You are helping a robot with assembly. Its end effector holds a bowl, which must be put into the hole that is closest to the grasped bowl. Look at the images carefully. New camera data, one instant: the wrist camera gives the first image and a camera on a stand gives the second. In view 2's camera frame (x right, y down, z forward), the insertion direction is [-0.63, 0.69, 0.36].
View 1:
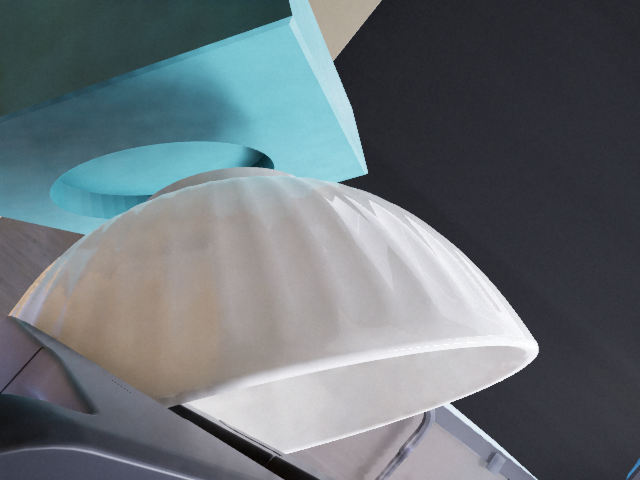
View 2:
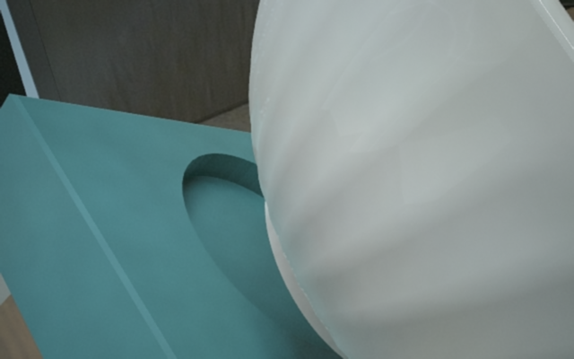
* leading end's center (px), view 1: [227, 220]
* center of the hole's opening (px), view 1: [169, 186]
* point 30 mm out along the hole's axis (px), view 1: [183, 264]
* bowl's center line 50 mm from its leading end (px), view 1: [258, 379]
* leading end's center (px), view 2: [350, 257]
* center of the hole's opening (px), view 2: [289, 242]
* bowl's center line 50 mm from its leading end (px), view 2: [549, 147]
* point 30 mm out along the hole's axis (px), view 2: [353, 176]
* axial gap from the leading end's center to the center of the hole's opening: 24.9 mm
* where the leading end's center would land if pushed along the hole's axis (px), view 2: [285, 319]
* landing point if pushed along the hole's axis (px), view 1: [213, 146]
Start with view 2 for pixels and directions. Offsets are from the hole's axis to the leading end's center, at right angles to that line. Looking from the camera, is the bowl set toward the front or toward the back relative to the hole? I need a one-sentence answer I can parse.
It is set toward the front.
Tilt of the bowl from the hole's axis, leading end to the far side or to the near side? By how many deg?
far side, 9°
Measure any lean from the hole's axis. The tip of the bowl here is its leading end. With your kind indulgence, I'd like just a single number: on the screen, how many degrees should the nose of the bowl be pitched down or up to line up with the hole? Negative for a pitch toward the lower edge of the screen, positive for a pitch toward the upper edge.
-12°
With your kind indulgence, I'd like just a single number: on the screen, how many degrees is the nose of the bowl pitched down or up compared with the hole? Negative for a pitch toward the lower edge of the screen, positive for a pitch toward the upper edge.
+12°
